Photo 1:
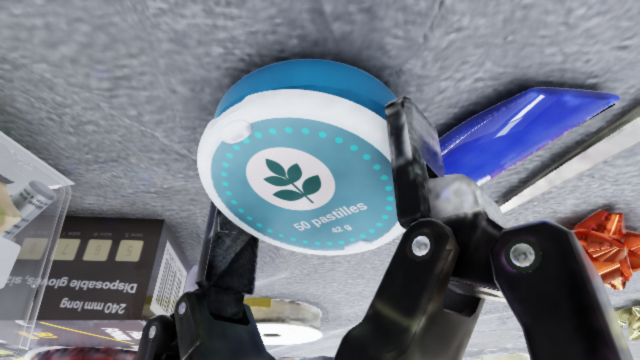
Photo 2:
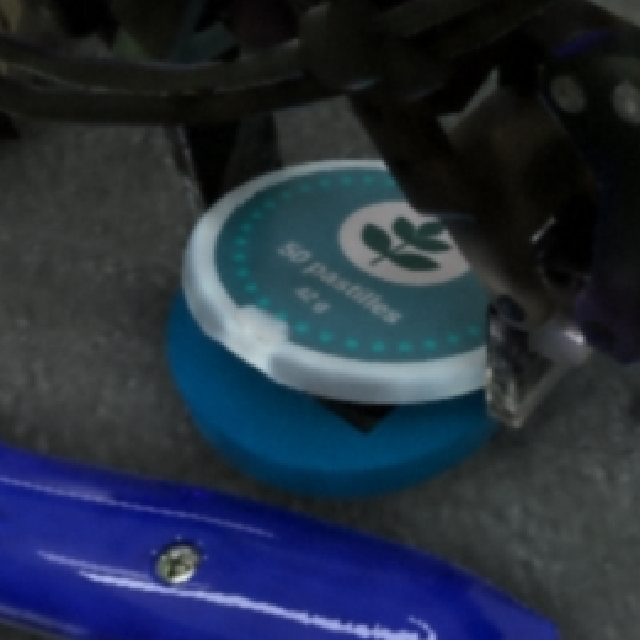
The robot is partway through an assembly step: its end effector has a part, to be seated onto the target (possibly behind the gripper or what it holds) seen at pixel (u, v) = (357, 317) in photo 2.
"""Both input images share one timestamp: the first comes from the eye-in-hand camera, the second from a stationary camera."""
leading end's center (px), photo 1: (308, 184)
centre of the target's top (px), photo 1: (310, 164)
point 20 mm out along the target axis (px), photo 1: (309, 209)
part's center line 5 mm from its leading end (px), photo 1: (305, 195)
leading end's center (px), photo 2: (383, 274)
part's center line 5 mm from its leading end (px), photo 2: (385, 256)
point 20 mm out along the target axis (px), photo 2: (352, 260)
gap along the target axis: 14 mm
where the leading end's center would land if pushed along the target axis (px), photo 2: (384, 313)
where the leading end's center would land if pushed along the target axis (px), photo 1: (308, 154)
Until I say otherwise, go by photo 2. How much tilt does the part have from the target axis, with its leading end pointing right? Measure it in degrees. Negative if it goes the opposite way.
-7
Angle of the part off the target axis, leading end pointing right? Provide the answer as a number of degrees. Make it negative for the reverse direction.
-7
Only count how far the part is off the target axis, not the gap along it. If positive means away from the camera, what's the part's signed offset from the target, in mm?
+1 mm
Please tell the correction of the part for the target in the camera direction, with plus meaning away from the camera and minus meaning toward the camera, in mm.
-1 mm
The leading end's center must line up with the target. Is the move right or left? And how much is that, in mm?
left, 6 mm
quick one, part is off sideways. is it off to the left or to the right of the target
to the right
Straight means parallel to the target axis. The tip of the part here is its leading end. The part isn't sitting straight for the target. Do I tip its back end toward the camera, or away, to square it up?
Toward
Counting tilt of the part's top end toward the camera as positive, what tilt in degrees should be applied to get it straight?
10°
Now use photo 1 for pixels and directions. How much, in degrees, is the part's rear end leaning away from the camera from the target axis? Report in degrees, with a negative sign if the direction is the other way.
-7
